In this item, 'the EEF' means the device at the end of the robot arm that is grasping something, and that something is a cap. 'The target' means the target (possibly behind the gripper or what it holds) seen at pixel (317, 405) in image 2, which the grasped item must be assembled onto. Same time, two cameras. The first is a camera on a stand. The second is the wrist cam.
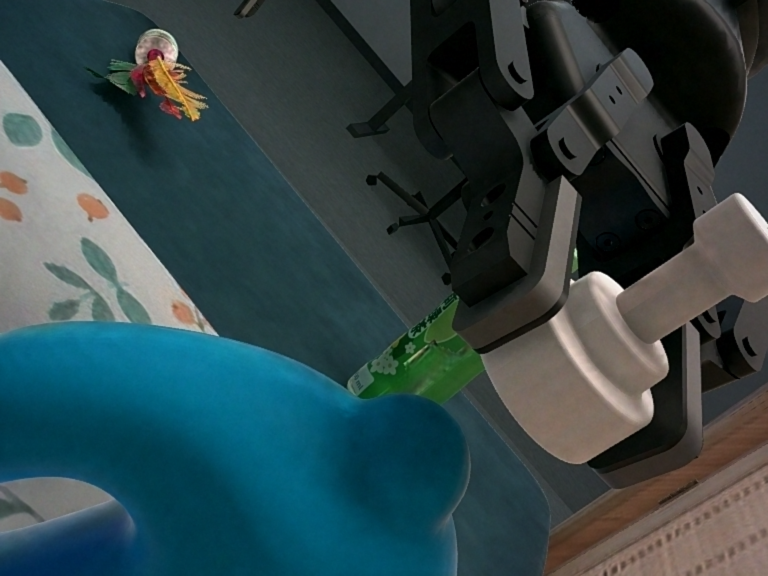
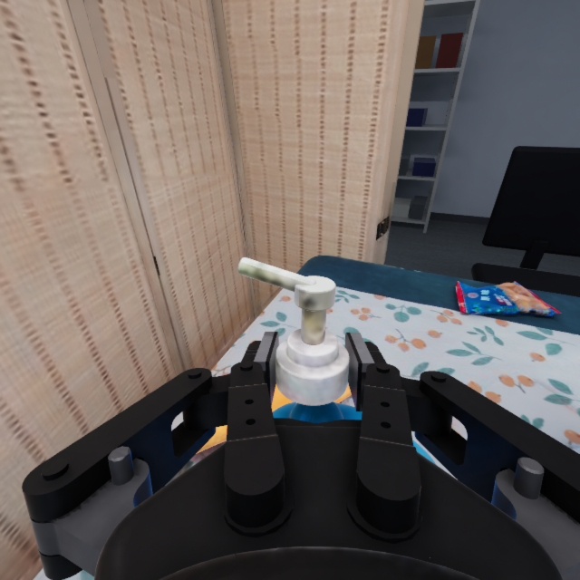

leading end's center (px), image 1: (533, 385)
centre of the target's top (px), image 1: (451, 424)
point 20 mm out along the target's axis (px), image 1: (525, 368)
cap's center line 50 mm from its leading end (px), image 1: (753, 242)
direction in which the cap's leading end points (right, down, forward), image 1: [-0.70, 0.56, 0.44]
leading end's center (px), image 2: (311, 379)
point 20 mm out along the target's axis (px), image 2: (319, 378)
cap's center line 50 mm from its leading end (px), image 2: (315, 289)
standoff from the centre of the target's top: 18.6 mm
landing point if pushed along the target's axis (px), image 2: (310, 404)
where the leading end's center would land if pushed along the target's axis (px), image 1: (464, 436)
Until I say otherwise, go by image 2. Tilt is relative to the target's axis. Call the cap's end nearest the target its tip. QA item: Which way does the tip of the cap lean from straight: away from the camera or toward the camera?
The tip leans 7.2° toward the camera.
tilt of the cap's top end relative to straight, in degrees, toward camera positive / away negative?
-7.2°
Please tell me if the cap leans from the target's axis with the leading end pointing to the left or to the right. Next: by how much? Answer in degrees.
0.0°
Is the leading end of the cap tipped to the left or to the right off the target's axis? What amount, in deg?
0.0°
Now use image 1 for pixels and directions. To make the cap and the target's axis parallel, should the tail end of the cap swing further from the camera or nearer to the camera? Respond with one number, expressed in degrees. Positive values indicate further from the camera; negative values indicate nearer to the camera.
6.5
